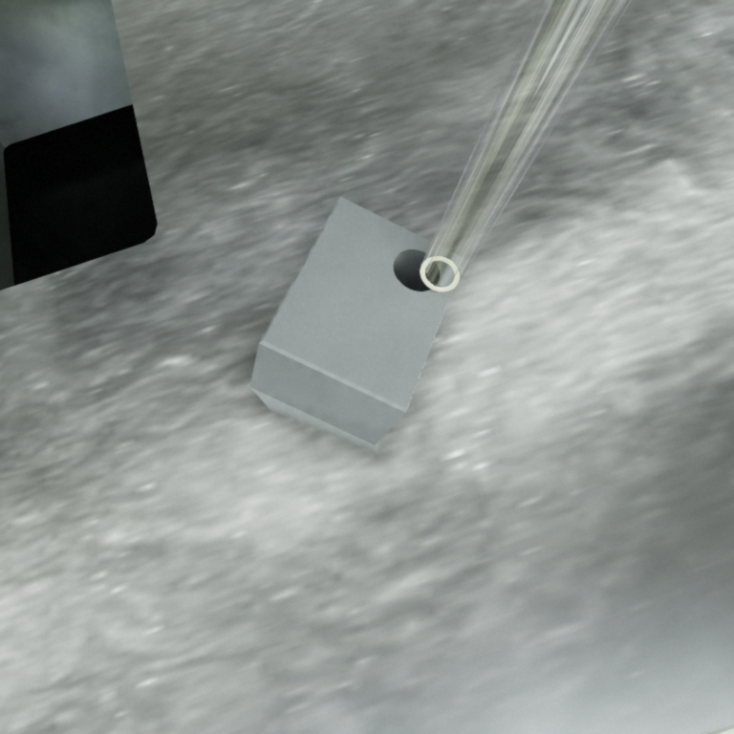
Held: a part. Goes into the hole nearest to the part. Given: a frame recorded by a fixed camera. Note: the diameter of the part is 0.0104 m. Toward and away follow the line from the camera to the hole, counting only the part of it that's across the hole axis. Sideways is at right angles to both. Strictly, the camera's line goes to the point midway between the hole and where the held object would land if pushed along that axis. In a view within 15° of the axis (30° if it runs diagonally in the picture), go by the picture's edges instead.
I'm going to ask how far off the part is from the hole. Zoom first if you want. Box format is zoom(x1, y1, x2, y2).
zoom(350, 190, 520, 360)
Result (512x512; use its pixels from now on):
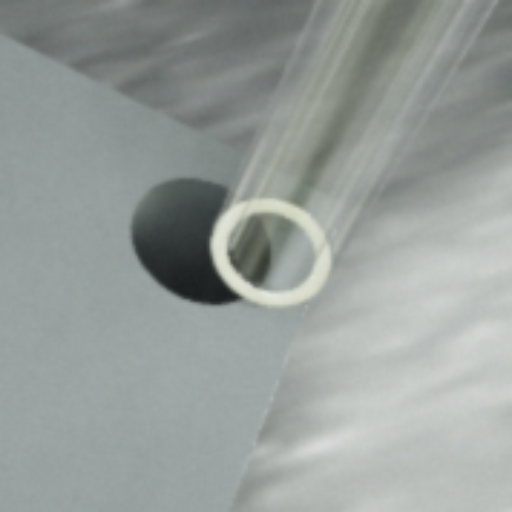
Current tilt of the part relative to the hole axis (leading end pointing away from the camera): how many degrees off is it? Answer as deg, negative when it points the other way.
6
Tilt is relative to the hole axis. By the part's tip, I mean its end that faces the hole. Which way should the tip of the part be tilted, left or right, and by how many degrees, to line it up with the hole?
Left, 4 degrees
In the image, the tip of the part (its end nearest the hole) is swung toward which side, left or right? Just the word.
right
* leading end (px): [270, 253]
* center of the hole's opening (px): [201, 240]
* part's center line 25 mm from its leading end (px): [366, 73]
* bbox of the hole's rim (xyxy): [130, 178, 271, 304]
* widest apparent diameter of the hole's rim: 148 px
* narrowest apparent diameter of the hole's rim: 117 px
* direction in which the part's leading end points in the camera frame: [-0.15, 0.35, 0.93]
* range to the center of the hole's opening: 14.5 cm
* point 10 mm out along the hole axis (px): [243, 170]
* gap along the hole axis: 0.8 mm
